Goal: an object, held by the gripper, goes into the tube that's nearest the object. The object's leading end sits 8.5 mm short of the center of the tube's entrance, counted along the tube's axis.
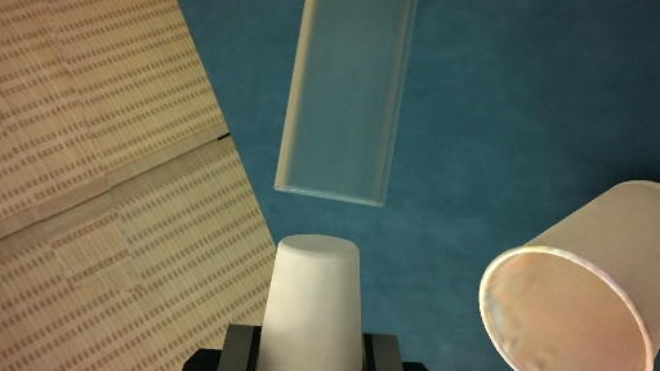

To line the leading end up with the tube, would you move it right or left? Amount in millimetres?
0 mm

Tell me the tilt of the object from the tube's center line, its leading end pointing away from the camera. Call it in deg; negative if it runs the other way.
-10

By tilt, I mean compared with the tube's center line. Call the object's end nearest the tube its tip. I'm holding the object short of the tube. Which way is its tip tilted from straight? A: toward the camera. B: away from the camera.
A
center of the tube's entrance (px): (328, 198)
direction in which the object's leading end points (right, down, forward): [0.08, -0.98, -0.16]
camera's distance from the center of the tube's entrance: 14.3 cm
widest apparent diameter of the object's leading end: 81 px
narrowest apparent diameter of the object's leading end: 19 px
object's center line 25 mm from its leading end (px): (308, 369)
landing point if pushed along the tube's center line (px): (326, 198)
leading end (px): (319, 243)

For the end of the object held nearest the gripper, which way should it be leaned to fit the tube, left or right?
left
